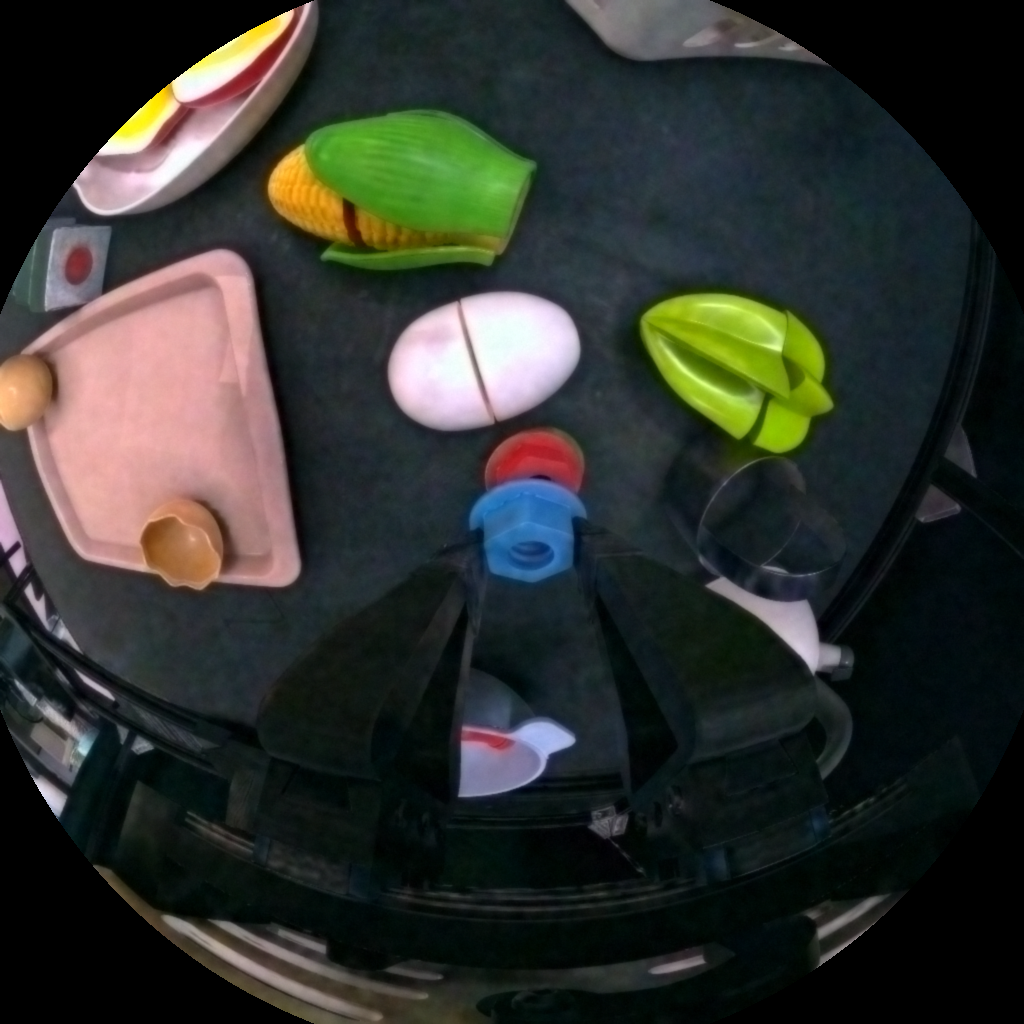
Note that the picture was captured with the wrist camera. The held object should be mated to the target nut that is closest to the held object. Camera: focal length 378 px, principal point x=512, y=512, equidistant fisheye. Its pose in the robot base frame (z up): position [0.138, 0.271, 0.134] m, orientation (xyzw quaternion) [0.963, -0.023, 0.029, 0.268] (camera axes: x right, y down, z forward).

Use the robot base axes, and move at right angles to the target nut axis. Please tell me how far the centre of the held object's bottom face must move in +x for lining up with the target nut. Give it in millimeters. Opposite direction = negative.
5.0
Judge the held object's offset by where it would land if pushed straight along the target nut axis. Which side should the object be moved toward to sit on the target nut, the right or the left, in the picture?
right
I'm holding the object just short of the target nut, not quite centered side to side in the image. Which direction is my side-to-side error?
Leftward.
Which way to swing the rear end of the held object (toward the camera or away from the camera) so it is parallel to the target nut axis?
toward
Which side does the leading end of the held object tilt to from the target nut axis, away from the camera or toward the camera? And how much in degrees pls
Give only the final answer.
13.7° toward
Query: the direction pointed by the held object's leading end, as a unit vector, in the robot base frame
[0.05, 0.25, -0.97]
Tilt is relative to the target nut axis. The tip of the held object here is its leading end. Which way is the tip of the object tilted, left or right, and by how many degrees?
Right, 5.9 degrees
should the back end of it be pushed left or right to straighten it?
right
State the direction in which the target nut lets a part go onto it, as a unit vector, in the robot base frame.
[0.00, 0.00, -1.00]
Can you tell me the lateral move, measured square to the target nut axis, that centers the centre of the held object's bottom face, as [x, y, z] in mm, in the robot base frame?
[5.0, 2.1, 0.0]
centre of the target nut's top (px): x=539, y=493
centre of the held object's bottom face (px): x=527, y=521
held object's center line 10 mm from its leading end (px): x=529, y=547
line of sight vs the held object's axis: 47.2°
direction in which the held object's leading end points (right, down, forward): [-0.02, -0.72, 0.70]
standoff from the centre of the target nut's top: 12.4 mm
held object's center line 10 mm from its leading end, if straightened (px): x=531, y=540
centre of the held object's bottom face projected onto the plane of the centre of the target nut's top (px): x=523, y=500
